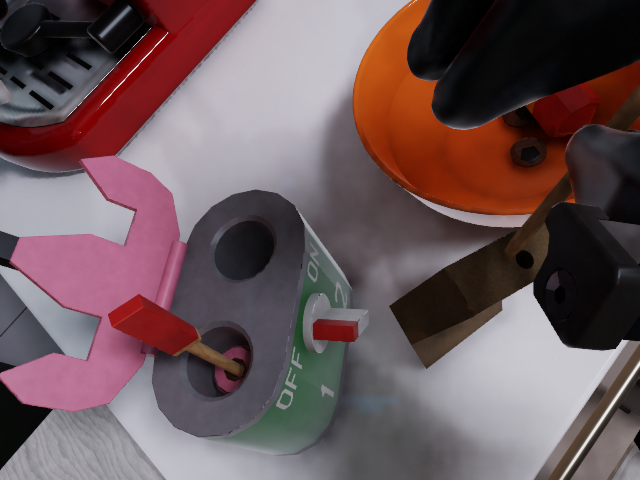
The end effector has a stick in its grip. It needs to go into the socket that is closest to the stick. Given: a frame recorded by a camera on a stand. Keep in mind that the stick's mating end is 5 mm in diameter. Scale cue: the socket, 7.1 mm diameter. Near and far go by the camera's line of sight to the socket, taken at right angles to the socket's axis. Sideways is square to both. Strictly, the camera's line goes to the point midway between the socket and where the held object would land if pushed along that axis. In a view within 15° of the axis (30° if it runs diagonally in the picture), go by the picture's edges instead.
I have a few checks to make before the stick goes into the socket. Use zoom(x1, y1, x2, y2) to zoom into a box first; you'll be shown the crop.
zoom(460, 210, 560, 310)
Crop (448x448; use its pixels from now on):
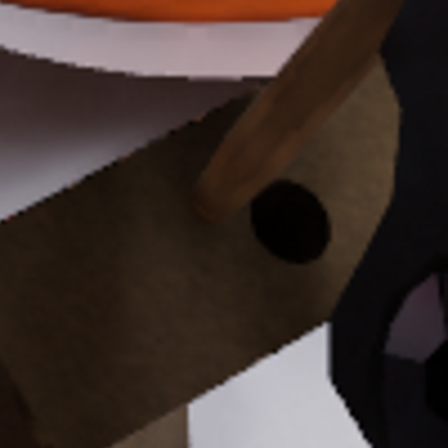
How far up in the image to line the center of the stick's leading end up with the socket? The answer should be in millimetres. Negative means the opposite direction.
-3.9
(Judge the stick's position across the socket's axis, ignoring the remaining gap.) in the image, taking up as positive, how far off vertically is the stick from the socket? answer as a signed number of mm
+3.9 mm
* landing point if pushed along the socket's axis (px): (194, 219)
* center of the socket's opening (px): (290, 221)
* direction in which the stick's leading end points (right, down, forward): [-0.21, 0.59, 0.78]
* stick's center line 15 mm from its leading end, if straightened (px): (310, 150)
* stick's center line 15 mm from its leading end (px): (298, 101)
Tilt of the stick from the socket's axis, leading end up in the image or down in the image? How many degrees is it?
down, 14°
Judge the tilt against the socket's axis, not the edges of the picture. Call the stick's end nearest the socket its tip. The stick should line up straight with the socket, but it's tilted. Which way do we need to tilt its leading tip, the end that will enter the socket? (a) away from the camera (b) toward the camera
a
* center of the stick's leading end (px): (201, 215)
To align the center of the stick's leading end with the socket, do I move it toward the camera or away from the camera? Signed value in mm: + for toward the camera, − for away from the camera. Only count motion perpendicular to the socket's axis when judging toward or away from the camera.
-7.7
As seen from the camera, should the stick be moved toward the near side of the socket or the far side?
far
